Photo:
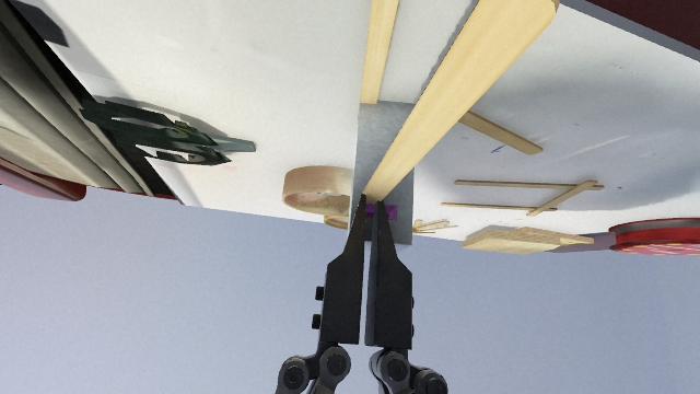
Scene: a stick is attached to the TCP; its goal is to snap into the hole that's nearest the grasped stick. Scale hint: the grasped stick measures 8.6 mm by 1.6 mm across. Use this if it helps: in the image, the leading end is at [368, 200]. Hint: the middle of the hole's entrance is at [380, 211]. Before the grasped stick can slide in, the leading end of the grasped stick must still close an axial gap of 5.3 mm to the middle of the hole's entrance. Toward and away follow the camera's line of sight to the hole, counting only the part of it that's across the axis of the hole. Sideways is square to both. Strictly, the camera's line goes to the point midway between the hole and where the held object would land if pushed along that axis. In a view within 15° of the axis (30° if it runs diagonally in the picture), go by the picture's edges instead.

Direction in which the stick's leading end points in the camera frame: [-0.11, 0.22, 0.97]
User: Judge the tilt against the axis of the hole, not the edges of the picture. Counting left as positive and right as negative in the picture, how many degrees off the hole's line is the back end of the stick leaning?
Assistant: -4°
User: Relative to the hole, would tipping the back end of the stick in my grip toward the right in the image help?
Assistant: No
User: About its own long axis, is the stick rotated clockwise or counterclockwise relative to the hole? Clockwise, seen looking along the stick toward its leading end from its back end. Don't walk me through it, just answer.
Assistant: Clockwise
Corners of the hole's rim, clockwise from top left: [366, 203], [394, 206], [394, 219], [365, 216]
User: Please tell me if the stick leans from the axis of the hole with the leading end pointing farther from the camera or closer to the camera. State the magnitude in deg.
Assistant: 0°
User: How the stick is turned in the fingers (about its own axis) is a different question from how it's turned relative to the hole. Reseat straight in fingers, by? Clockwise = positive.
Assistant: -21°
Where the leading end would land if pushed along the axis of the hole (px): [367, 202]
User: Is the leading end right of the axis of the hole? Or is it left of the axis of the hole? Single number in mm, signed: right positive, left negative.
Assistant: -7.0
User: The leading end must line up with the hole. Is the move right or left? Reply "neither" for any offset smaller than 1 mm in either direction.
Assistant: Right
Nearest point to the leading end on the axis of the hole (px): [382, 208]
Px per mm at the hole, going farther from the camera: 2.1
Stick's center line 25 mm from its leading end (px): [379, 185]
